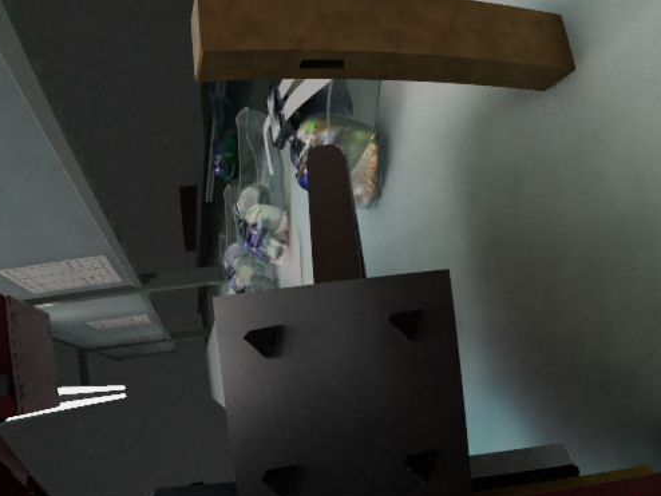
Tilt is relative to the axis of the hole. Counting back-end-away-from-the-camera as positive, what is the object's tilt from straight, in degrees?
17 degrees

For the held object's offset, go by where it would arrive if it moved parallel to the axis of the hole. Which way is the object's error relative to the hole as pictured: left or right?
Left

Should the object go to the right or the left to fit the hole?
It should go to the right.

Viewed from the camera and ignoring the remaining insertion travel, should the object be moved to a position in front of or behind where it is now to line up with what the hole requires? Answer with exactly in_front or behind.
in_front

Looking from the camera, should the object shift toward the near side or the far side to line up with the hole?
Near side

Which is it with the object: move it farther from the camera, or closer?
Move it closer to the camera, 8.3 mm.
